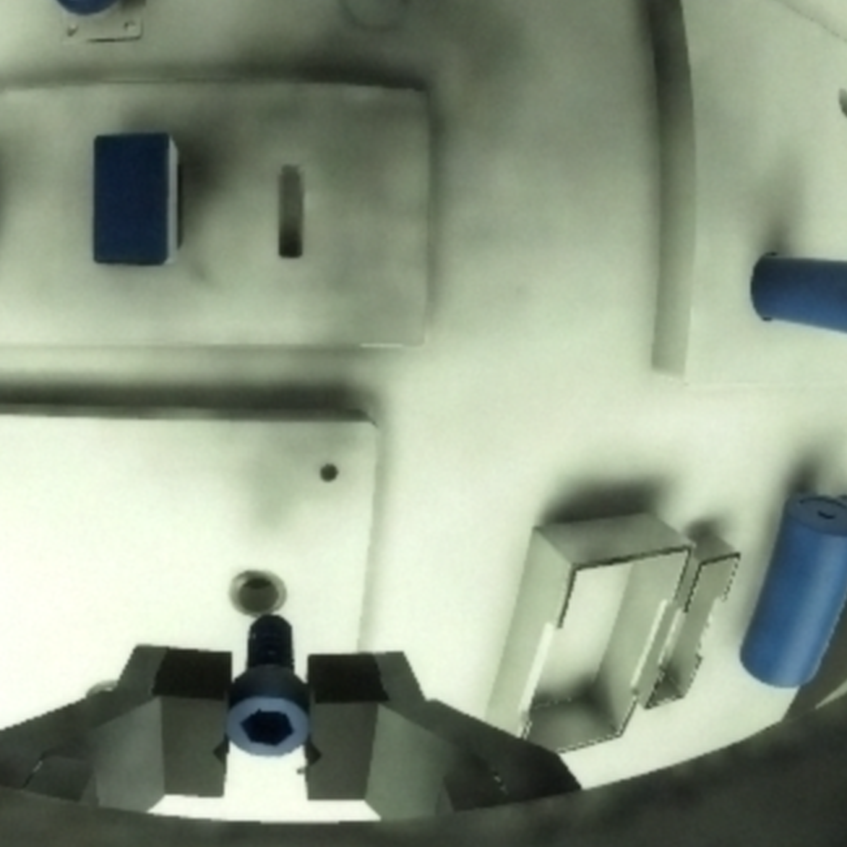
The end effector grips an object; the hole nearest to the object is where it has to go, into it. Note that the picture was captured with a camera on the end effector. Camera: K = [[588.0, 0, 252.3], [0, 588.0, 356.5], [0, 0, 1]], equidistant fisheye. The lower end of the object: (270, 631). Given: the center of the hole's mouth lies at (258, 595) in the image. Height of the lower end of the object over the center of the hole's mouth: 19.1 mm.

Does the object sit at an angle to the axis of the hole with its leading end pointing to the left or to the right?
Right
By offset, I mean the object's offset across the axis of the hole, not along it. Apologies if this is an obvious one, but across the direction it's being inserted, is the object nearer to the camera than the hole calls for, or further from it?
nearer
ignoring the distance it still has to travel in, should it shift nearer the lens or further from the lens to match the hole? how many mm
further from the lens, 4 mm
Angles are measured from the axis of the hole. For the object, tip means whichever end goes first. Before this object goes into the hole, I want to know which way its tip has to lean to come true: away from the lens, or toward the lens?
Toward the lens
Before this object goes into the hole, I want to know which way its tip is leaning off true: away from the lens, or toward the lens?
Away from the lens
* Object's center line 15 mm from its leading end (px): (268, 677)
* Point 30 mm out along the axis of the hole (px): (263, 686)
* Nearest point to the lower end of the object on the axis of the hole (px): (261, 649)
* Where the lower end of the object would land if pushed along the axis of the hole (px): (265, 578)
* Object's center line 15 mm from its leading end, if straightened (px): (275, 683)
